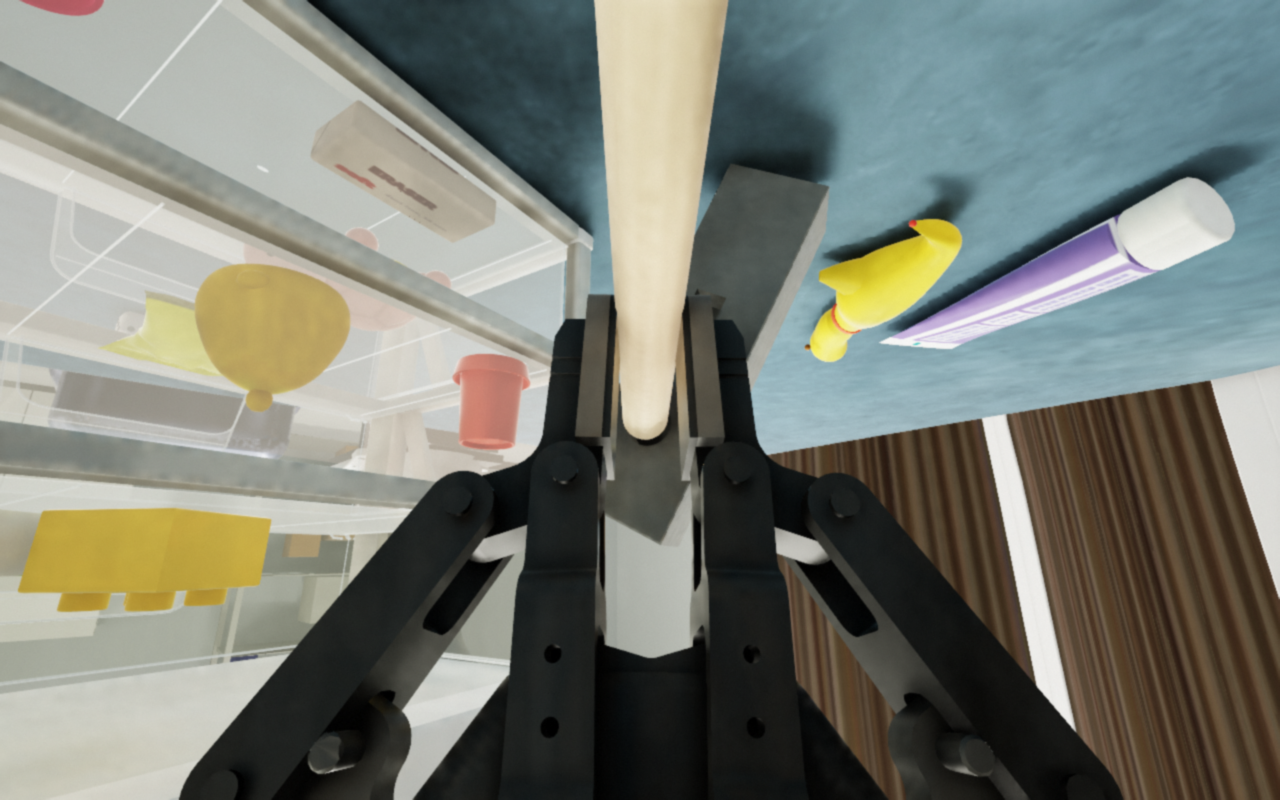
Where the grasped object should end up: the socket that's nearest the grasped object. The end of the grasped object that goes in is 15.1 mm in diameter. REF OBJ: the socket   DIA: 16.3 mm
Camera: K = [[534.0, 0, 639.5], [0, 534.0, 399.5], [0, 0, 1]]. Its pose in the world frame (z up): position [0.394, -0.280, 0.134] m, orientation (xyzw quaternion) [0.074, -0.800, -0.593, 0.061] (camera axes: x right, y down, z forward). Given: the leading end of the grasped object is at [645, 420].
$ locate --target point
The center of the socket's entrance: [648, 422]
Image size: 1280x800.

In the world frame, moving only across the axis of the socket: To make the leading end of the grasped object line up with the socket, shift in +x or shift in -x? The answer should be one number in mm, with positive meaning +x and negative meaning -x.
0.0
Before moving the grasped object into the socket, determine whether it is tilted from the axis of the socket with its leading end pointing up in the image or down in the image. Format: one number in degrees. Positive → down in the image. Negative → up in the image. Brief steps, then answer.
Leading end at [645, 420]
50 mm back along its center line: [647, 349]
If it were straight, that would be at [594, 373]
The difference has a component of 21.3 px up in the image
At about 3.68 px/mm, that's 21.3 / 3.68 = 5.8 mm
Its back end leans asin(5.8 / 50) = 7° that way, so its leading end points down in the image
Answer: 7
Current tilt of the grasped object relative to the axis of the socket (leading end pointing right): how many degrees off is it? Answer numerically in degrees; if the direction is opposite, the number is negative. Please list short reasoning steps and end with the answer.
Leading end at [645, 420]
50 mm back along its center line: [647, 349]
If it were straight, that would be at [594, 373]
The difference has a component of 50.9 px right
At about 3.77 px/mm, that's 50.9 / 3.77 = 13.5 mm
Its back end leans asin(13.5 / 50) = 16° that way, so its leading end points left
Answer: -16
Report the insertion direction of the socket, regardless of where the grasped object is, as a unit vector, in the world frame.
[-0.45, 0.89, 0.00]
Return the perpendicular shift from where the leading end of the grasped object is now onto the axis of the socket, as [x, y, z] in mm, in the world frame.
[0.0, 0.0, -0.2]
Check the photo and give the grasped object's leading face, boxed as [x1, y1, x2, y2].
[623, 400, 666, 440]
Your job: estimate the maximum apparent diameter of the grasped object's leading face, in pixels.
43 px
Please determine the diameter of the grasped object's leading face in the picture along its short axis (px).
40 px
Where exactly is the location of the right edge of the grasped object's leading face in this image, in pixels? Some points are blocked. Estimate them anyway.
[666, 421]
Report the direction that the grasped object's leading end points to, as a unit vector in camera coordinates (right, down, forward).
[0.00, 0.40, 0.92]
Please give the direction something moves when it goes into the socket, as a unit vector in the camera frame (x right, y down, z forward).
[0.27, 0.28, 0.92]
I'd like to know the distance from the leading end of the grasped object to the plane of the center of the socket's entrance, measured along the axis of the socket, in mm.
4.1 mm
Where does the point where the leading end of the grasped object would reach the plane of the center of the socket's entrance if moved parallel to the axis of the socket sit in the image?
[648, 423]
